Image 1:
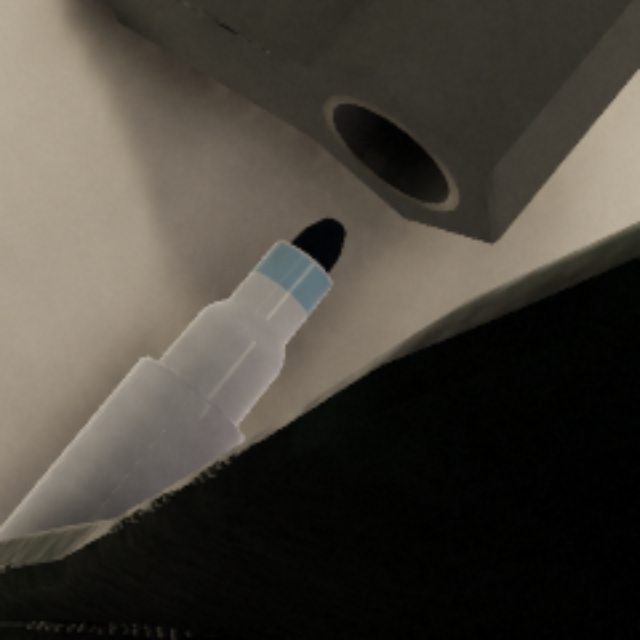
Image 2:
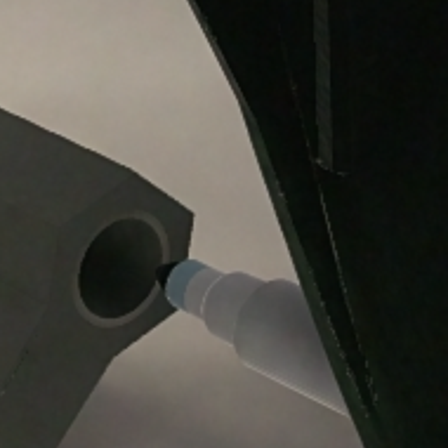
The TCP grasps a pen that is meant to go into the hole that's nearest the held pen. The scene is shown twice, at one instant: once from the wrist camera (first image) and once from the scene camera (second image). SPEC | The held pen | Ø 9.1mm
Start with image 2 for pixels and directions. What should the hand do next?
Move the pen 1.5 mm down in the image and 2.0 mm farther from the camera. Then push it straight in.
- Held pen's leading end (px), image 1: [338, 223]
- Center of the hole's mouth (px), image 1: [389, 154]
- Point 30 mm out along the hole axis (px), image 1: [126, 468]
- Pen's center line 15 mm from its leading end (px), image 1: [204, 385]
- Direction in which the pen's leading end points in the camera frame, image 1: [0.64, -0.76, 0.10]
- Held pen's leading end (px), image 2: [160, 270]
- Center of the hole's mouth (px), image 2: [120, 268]
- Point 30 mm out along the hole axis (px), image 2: [319, 367]
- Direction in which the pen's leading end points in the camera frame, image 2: [-0.55, -0.32, 0.78]
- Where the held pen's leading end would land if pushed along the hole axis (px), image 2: [114, 248]
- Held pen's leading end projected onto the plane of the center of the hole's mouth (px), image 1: [401, 148]
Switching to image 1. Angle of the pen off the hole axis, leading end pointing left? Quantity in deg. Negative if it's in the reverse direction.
0
